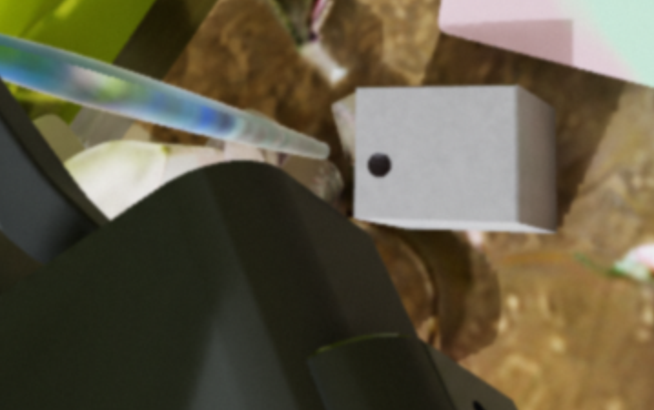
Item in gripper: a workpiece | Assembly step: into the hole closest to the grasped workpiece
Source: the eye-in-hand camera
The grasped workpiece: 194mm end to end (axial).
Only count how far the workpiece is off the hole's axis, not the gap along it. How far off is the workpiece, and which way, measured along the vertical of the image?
0.7 mm toward the bottom
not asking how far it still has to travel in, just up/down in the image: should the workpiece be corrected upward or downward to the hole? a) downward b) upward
b
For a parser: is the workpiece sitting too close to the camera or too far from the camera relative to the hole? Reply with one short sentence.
It is too close to the camera.
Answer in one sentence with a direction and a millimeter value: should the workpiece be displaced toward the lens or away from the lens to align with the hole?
It should be displaced 3.3 mm away from the lens.
